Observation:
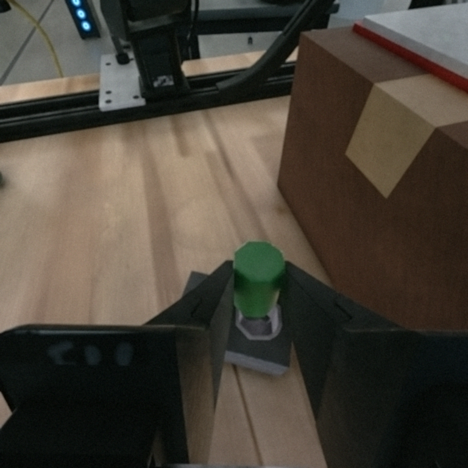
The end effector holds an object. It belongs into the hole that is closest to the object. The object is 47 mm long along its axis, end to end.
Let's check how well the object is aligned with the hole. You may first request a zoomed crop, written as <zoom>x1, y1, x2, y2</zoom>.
<zoom>190, 230, 310, 350</zoom>
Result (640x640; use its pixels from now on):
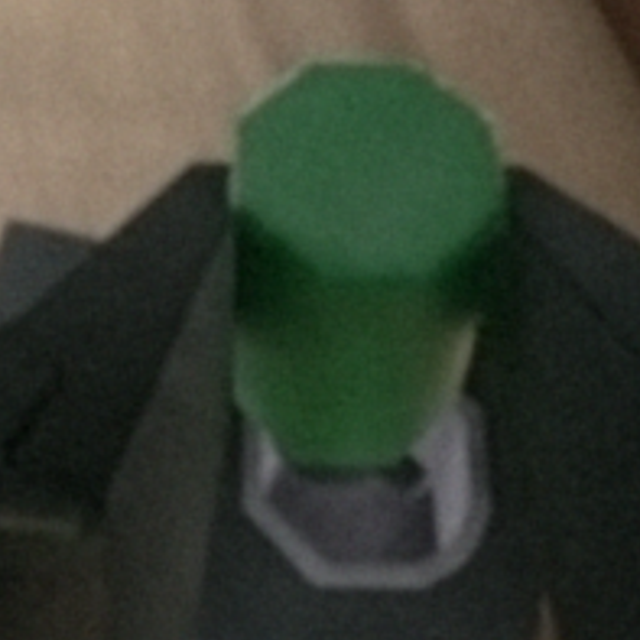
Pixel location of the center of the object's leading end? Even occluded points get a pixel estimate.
(334, 427)
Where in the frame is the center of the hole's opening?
(364, 457)
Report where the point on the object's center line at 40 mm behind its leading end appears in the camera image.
(361, 208)
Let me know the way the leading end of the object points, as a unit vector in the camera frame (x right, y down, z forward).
[0.00, 0.66, 0.75]
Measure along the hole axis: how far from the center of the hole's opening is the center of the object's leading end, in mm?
3.3 mm
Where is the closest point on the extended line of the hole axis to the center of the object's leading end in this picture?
(366, 447)
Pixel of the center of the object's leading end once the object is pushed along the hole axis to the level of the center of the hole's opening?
(333, 437)
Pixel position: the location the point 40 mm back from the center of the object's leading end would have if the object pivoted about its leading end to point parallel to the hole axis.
(354, 255)
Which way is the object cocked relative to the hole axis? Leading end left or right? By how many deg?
0°
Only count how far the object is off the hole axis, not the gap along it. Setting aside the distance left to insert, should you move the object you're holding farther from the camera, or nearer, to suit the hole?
Nearer
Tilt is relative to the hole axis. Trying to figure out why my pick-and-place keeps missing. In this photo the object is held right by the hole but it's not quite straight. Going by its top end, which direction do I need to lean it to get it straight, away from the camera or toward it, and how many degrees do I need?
Toward the camera, 6°
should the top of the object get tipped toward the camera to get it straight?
yes
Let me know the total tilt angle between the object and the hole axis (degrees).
6°
